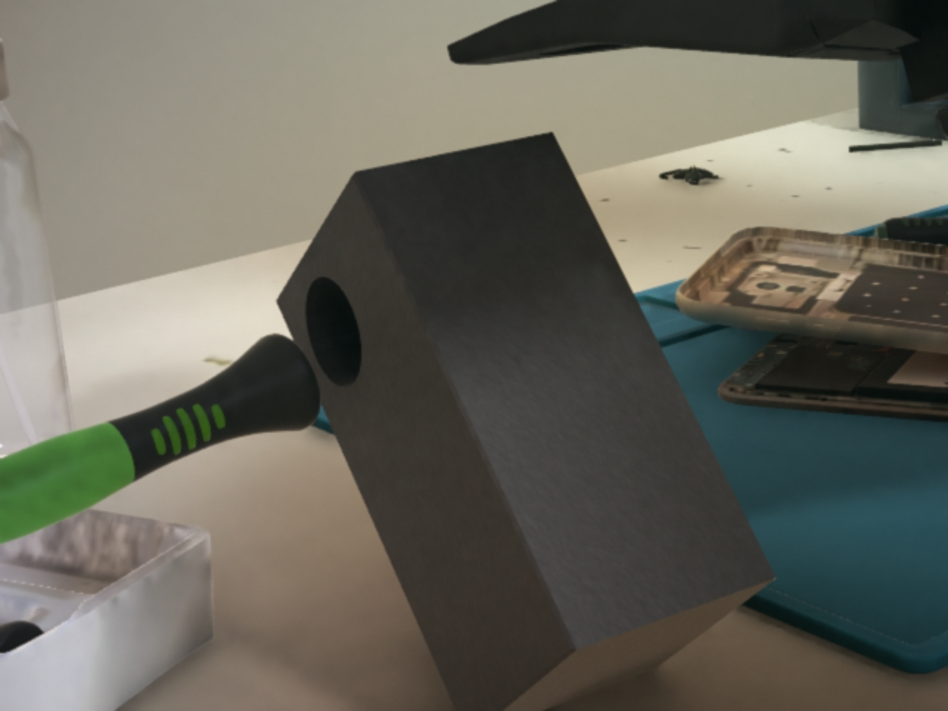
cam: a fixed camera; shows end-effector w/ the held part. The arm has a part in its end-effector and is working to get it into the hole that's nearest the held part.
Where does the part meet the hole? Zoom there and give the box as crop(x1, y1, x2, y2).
crop(0, 120, 520, 640)
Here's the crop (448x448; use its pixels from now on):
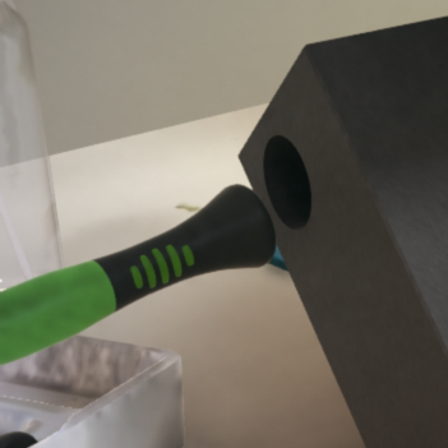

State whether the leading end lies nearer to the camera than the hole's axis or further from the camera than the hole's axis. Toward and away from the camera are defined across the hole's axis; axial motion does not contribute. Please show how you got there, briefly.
Leading end at x=257, y=221, hole at x=286, y=182
Gap along the axis ≈ 10.7 mm
Pushed straight in, it lands at x=302, y=209
Its miss has a component of 8.1 px nearer to the camera
Scale that way ≈ 2.13 px/mm
Offset = 8.1 / 2.13 = 3.8 mm
Answer: nearer

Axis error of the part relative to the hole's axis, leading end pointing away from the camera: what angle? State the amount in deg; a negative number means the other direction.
2

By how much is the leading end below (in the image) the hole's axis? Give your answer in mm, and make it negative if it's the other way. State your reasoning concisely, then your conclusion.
Leading end at x=257, y=221, hole at x=286, y=182
Gap along the axis ≈ 10.7 mm
Pushed straight in, it lands at x=302, y=209
Its miss has a component of 29.7 px toward the bottom of the picture
Scale that way ≈ 4.75 px/mm
Offset = 29.7 / 4.75 = 6.3 mm
Answer: 6.3
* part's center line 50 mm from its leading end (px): x=42, y=311
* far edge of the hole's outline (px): x=266, y=188
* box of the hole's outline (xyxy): [263, 135, 311, 230]
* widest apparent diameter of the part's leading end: 83 px
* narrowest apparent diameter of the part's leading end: 38 px
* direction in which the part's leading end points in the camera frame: [0.78, -0.34, 0.53]
